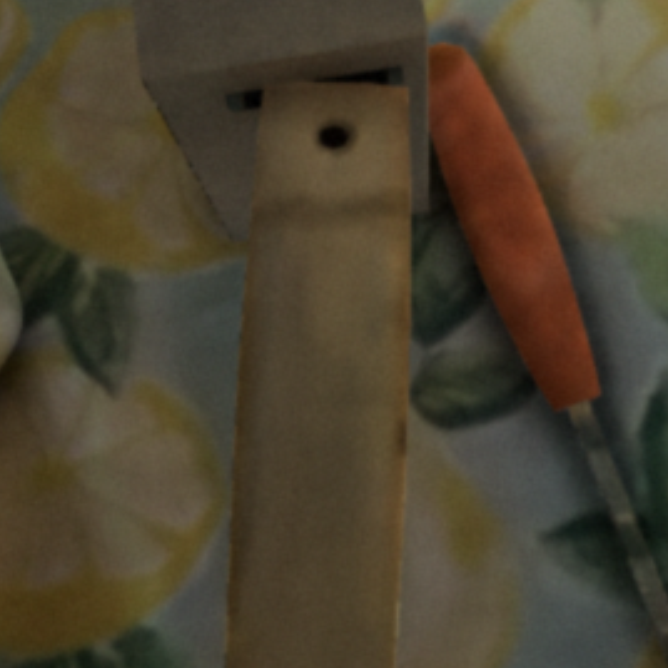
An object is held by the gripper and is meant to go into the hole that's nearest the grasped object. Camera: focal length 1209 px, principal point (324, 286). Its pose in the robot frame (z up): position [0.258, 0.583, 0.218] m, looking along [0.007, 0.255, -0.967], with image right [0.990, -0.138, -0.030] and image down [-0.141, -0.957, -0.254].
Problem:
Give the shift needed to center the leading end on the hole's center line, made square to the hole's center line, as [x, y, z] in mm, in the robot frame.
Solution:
[-3.3, 0.0, -5.1]

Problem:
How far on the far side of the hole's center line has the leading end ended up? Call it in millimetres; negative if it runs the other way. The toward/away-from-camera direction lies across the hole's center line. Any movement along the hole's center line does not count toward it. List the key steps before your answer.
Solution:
Leading end at (334, 90), hole at (314, 90)
Gap along the axis ≈ 2.8 mm
Pushed straight in, it lands at (331, 76)
Its miss has a component of 11.3 px nearer to the camera
Scale that way ≈ 2.26 px/mm
Offset = 11.3 / 2.26 = 5.0 mm
Answer: -5.0

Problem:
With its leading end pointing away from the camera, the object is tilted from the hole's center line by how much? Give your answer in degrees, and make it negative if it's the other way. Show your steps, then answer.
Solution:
If it were straight, the object would be seen about 66° from end-on
It's seen about 50° from end-on
Its rear end leans 66 - 50 = 16° nearer to the camera, so its leading end points further from the camera
Answer: 16

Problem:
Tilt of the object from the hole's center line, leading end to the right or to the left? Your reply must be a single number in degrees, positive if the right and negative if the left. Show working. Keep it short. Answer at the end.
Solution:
Leading end at (334, 90)
50 mm back along its center line: (325, 333)
If it were straight, that would be at (374, 358)
The difference has a component of 44.3 px to the left
At about 6.04 px/mm, that's 44.3 / 6.04 = 7.3 mm
Its rear end leans asin(7.3 / 50) = 8° that way, so its leading end points to the right
Answer: 8

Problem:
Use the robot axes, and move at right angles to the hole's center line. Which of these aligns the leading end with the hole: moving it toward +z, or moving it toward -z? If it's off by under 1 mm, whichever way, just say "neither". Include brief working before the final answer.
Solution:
Move to the right ≈ -3.5 mm, along [1.00, 0.00, 0.03]
Move further from the camera ≈ 5.0 mm, along [0.03, 0.00, -1.00]
z: -3.5 × 0.03 + 5.0 × -1.0 = -5.1 mm
Answer: -z

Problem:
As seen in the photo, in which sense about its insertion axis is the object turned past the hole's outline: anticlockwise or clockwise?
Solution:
clockwise
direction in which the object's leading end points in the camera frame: [0.03, -0.86, 0.51]
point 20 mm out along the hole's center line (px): (329, 190)
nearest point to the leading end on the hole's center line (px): (317, 104)
